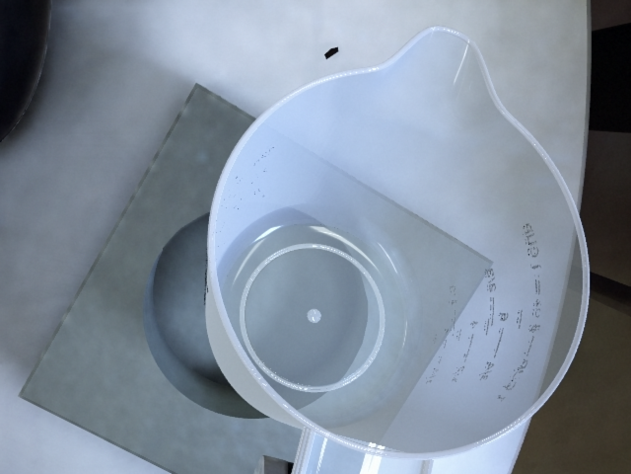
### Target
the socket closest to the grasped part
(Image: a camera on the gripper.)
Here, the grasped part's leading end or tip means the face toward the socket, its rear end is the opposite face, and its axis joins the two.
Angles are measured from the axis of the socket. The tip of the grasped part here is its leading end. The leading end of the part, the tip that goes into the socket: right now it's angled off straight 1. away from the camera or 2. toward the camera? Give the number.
1
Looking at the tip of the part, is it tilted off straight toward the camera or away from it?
Away
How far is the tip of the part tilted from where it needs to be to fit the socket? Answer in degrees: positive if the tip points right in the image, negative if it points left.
-13°
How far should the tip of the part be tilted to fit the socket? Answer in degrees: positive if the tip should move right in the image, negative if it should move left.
+13°
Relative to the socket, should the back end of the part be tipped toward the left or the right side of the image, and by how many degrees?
Toward the left side, 13 degrees
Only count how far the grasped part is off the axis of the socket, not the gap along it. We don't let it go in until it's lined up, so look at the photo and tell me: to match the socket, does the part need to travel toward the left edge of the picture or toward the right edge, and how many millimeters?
Toward the left edge, 18 mm
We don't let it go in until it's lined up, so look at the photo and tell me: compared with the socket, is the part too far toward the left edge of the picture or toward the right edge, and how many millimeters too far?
Toward the right edge, 18 mm
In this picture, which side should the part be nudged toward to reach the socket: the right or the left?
It should be nudged toward the left.
